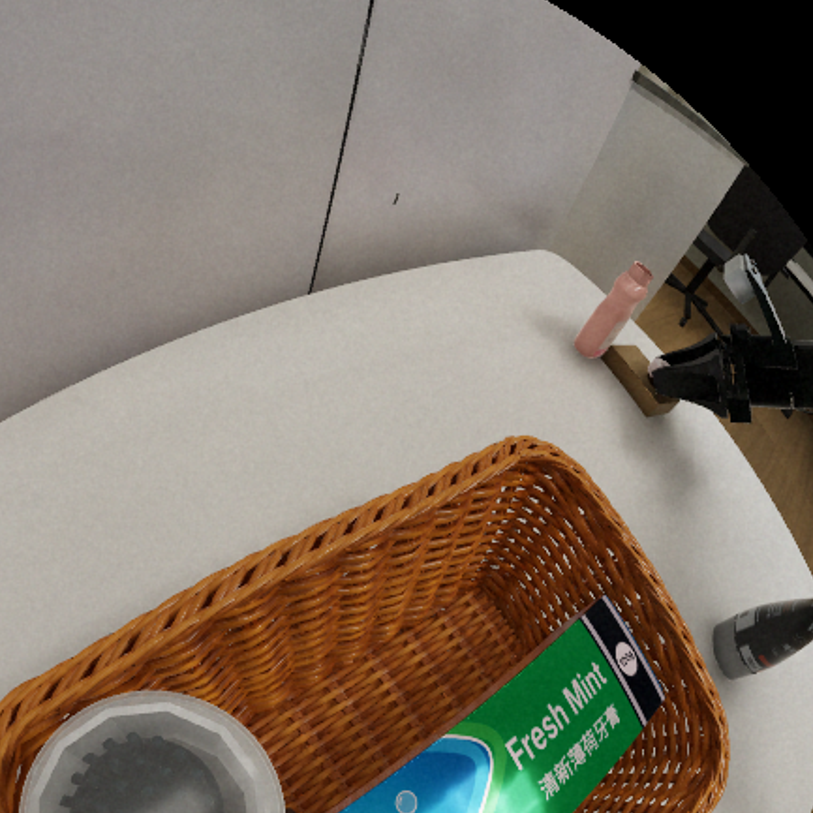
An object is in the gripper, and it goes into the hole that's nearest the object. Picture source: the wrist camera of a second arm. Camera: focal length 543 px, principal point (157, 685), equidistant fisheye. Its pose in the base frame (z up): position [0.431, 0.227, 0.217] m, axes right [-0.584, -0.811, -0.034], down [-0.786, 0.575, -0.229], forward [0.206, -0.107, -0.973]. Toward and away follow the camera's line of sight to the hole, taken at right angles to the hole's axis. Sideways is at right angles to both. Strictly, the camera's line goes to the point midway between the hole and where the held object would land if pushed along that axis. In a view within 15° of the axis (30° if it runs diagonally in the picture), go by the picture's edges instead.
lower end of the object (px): (657, 377)
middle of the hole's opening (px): (657, 384)
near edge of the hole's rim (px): (654, 388)
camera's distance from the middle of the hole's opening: 59.5 cm
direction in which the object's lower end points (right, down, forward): [0.04, 0.24, 0.97]
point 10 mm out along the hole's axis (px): (663, 378)
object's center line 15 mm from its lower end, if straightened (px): (666, 367)

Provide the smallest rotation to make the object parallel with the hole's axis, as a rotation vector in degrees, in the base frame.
[0, -1, 0]

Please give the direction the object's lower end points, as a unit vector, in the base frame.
[-0.02, 0.00, -1.00]

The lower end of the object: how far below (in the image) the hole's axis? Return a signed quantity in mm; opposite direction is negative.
-4.5

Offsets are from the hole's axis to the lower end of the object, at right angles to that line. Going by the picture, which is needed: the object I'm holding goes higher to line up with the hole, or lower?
lower

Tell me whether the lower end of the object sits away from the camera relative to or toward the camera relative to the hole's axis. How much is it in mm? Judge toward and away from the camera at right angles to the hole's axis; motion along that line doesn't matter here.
Hard to tell from this view: somewhere between 17.0 mm toward and 5.0 mm away. A closer look or another angle would help.

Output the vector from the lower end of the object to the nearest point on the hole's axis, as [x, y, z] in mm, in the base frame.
[-4.3, -10.0, 0.0]

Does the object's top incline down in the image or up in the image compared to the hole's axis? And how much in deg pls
up, 1°

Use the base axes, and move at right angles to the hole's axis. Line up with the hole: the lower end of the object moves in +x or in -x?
-x
